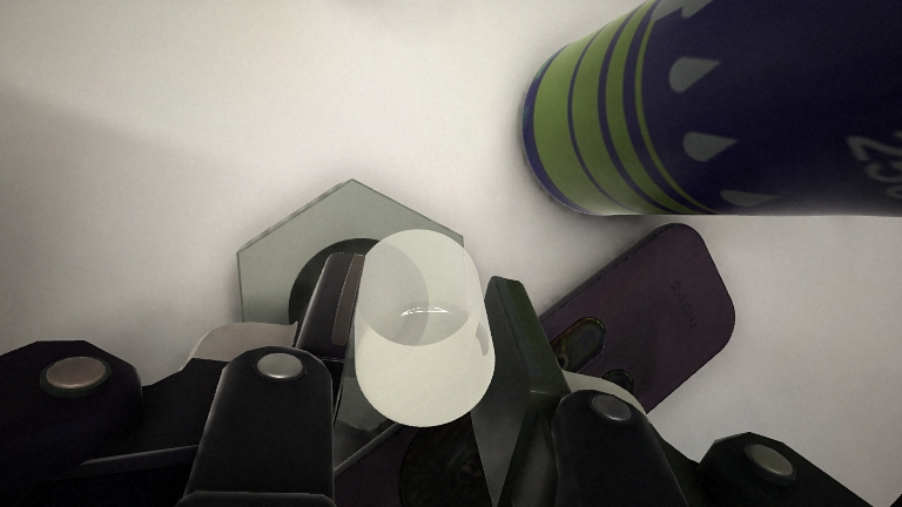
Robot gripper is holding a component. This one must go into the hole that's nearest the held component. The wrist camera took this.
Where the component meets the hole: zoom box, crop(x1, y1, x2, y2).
crop(250, 50, 650, 450)
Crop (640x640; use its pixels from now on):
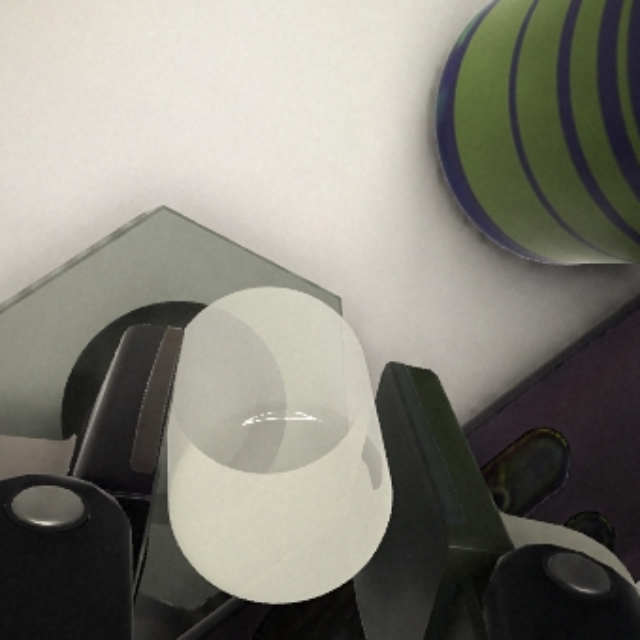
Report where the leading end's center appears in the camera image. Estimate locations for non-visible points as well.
(268, 383)
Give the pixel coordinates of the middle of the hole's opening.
(178, 413)
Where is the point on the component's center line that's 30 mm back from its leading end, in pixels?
(279, 483)
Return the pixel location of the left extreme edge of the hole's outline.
(61, 419)
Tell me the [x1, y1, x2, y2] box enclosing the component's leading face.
[167, 286, 366, 473]
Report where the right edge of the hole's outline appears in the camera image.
(287, 408)
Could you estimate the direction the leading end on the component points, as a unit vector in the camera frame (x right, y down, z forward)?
[-0.10, -0.28, 0.95]
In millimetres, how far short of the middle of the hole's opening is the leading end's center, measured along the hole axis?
Hard to tell when looking along the axis: about 0 to 13 mm. A look from the side would help.
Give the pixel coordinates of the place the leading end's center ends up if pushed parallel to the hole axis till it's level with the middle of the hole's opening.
(257, 378)
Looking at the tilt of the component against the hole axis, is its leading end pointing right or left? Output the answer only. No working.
Right
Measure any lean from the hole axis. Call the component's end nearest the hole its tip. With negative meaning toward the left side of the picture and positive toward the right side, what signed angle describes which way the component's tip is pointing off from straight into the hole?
+12°
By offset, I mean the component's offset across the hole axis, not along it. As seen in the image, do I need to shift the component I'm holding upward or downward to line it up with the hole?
downward
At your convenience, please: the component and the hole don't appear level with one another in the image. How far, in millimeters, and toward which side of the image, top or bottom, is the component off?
Toward the top, 4.5 mm
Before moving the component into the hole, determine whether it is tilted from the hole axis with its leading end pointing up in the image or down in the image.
Up
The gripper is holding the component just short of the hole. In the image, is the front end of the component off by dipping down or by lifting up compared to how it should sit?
up
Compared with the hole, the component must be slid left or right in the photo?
Left
